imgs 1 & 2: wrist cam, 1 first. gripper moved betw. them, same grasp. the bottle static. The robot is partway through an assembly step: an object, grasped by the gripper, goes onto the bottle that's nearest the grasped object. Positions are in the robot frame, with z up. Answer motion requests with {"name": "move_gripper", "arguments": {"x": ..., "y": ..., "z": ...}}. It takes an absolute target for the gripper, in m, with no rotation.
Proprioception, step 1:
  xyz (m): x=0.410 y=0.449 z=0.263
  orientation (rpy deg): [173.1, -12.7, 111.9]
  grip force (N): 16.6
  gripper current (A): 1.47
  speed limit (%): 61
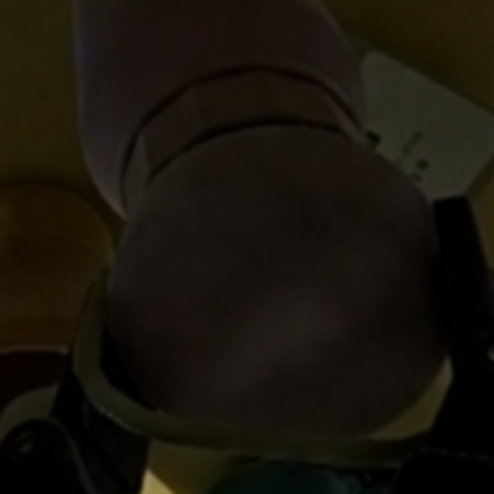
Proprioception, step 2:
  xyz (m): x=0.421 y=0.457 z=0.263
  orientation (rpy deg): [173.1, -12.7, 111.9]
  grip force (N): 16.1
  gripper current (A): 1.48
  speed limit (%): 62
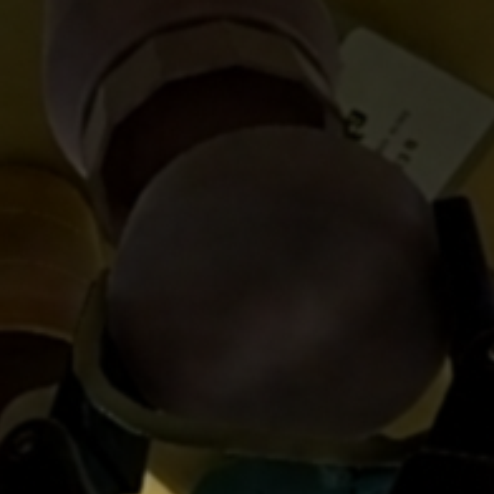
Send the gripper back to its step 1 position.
{"name": "move_gripper", "arguments": {"x": 0.410, "y": 0.449, "z": 0.263}}
